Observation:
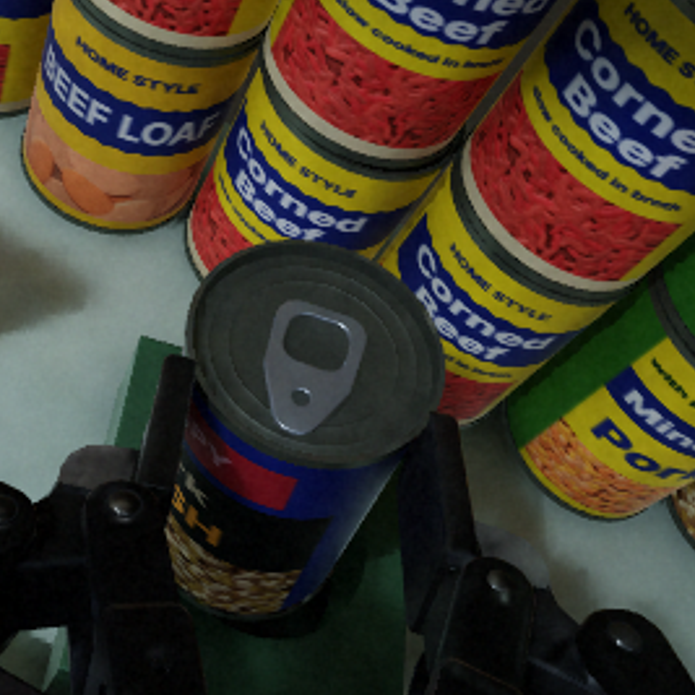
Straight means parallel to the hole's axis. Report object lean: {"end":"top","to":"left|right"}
{"end":"top","to":"left"}
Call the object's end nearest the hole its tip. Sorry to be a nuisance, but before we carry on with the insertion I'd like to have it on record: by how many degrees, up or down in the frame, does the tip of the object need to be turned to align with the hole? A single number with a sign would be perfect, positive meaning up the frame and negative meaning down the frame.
+4°
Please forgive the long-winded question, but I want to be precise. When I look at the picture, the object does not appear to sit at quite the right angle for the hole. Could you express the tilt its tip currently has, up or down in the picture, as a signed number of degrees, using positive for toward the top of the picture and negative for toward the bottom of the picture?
-4°
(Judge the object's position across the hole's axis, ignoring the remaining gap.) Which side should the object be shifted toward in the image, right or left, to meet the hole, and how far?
Right, 8.7 mm
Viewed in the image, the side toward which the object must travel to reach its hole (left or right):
Right
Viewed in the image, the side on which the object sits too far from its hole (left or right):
Left
